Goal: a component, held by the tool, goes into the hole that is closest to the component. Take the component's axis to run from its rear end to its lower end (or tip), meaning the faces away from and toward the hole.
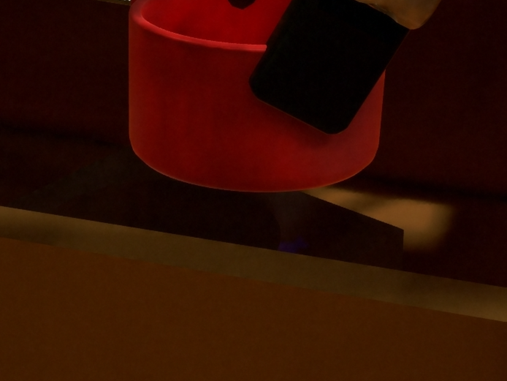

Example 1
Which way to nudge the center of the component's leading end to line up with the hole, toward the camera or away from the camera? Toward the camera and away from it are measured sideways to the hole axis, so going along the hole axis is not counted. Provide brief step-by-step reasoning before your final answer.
Lower end at (252, 153), hole at (157, 234)
Gap along the axis ≈ 24.5 mm
Pushed straight in, it lands at (253, 255)
Its miss has a component of 22.0 px toward the camera
Scale that way ≈ 2.14 px/mm
Offset = 22.0 / 2.14 = 10.3 mm
=> Away

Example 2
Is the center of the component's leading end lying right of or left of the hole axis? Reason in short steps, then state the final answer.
Lower end at (252, 153), hole at (157, 234)
Gap along the axis ≈ 24.5 mm
Pushed straight in, it lands at (253, 255)
Its miss has a component of 95.3 px right
Scale that way ≈ 4.52 px/mm
Offset = 95.3 / 4.52 = 21.1 mm
=> Right

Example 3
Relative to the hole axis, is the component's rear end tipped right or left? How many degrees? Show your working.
Lower end at (252, 153)
30 mm back along its center line: (258, 16)
If it were straight, that would be at (252, 20)
The difference has a component of 6.7 px right
At about 4.88 px/mm, that's 6.7 / 4.88 = 1.4 mm
Its rear end leans asin(1.4 / 30) = 3° that way, so its lower end points left
=> Right, 3°

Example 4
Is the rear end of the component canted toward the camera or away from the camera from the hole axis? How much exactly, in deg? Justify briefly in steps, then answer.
Lower end at (252, 153)
30 mm back along its center line: (258, 16)
If it were straight, that would be at (252, 20)
The difference has a component of 5.4 px away from the camera
At about 1.78 px/mm, that's 5.4 / 1.78 = 3.0 mm
Its rear end leans asin(3.0 / 30) = 6° that way, so its lower end points toward the camera
=> Away, 6°

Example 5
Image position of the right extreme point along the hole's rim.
(281, 232)

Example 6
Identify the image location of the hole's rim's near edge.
(155, 296)

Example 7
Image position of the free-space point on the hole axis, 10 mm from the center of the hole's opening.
(156, 194)

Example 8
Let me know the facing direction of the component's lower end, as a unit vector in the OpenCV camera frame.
[-0.01, 0.92, 0.39]
